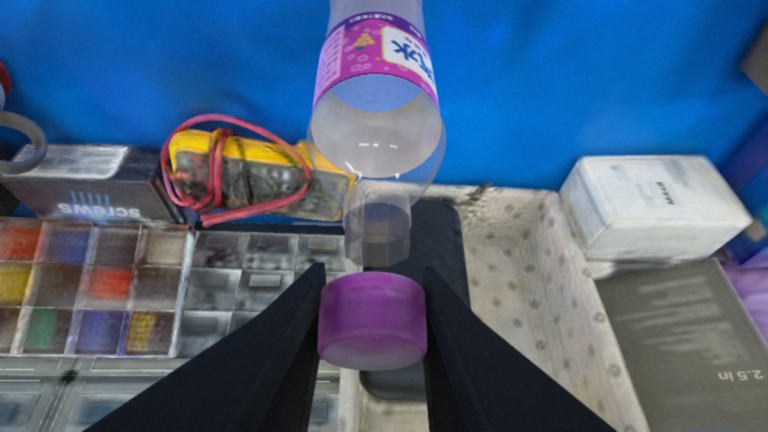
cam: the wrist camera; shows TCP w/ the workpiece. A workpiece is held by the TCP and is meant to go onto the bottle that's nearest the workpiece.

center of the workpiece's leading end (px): (372, 296)
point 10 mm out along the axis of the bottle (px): (377, 276)
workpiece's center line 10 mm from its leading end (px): (372, 330)
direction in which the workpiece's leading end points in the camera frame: [-0.01, -0.79, 0.61]
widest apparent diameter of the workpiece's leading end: 104 px
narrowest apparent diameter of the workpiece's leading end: 47 px

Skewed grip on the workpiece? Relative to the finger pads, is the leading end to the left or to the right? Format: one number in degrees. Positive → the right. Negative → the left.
-2
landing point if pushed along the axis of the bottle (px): (372, 228)

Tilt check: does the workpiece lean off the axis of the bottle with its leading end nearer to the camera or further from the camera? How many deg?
further, 1°

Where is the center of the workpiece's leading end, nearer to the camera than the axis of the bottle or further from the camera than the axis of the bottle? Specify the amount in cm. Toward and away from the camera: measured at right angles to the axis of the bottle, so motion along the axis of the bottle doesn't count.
nearer, 1.44 cm

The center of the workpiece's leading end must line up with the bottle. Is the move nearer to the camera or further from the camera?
further
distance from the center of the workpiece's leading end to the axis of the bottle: 1.45 cm
